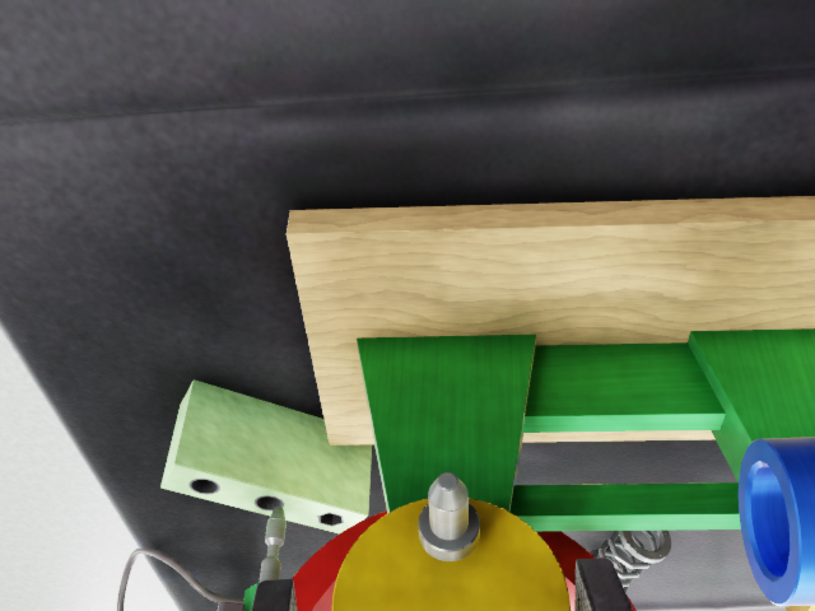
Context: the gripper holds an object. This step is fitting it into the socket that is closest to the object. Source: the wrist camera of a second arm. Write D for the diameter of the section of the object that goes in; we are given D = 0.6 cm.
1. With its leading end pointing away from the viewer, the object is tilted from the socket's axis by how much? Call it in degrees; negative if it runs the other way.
0
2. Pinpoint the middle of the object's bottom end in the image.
(278, 508)
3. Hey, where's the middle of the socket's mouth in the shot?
(269, 503)
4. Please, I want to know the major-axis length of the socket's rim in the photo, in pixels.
26
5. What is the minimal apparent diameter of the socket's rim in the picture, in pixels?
13
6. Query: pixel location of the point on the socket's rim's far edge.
(268, 509)
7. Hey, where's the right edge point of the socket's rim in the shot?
(282, 504)
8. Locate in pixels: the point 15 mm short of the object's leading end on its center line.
(273, 551)
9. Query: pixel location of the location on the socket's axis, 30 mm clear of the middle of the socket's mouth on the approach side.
(256, 592)
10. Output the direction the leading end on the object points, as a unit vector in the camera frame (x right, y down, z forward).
[0.02, -0.74, 0.67]
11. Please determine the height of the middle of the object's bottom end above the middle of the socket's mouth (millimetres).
1.8
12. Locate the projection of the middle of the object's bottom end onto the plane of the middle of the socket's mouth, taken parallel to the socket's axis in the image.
(279, 503)
